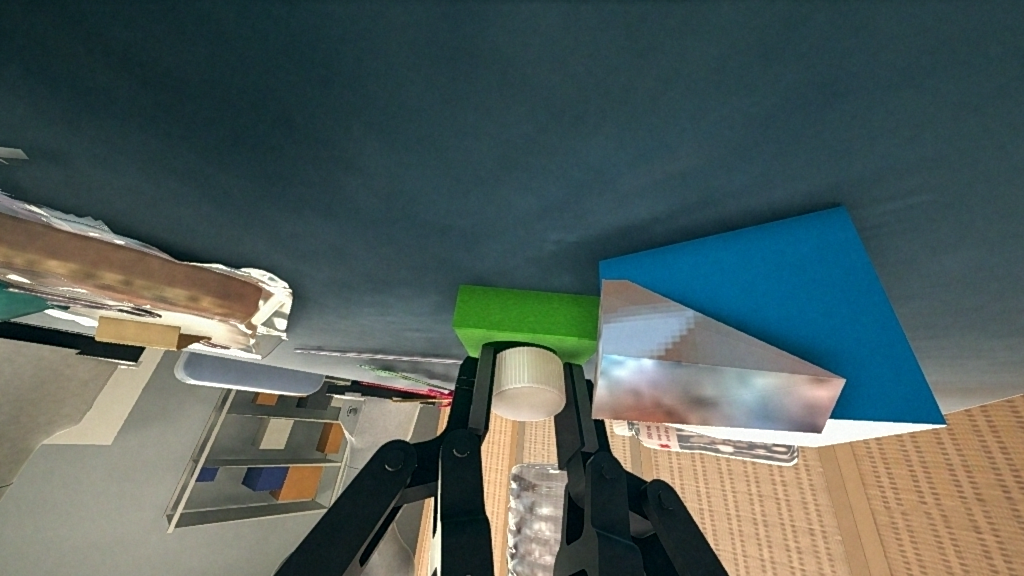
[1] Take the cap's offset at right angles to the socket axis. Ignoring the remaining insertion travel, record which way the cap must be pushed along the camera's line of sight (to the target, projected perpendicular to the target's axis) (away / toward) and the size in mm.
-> Toward, 3.0 mm
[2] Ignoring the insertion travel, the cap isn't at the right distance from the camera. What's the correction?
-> Bring it closer to the camera.
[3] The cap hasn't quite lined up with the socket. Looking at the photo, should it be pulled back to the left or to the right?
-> It should be pulled back to the left.
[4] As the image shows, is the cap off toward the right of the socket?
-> Yes
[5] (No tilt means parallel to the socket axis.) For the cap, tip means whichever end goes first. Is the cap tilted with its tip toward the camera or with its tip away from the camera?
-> It's tilted 22° with its tip away from the camera.
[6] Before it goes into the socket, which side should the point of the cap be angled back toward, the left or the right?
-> It should be angled back toward the right.
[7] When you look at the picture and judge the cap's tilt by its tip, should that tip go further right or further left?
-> The tip should go further right.
